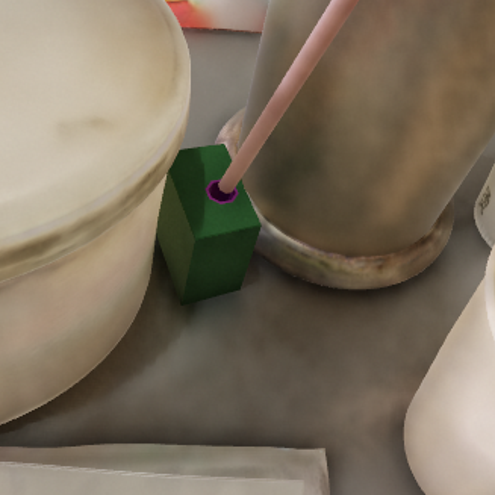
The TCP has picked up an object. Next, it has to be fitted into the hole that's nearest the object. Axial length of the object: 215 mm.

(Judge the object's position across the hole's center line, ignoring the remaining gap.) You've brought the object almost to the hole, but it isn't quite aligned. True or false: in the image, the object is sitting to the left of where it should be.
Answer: False

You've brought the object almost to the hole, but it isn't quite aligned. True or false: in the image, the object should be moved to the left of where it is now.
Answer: True

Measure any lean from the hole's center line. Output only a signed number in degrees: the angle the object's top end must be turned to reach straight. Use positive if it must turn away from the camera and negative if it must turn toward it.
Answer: 7.7

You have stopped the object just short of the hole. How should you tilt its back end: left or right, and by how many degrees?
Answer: Left, 10.1°

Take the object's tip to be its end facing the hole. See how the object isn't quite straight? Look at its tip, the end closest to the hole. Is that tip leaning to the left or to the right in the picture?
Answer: Left

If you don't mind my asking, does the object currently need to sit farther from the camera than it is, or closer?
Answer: closer

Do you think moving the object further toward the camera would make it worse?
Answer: No

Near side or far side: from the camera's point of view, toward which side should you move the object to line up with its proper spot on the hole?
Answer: Near side
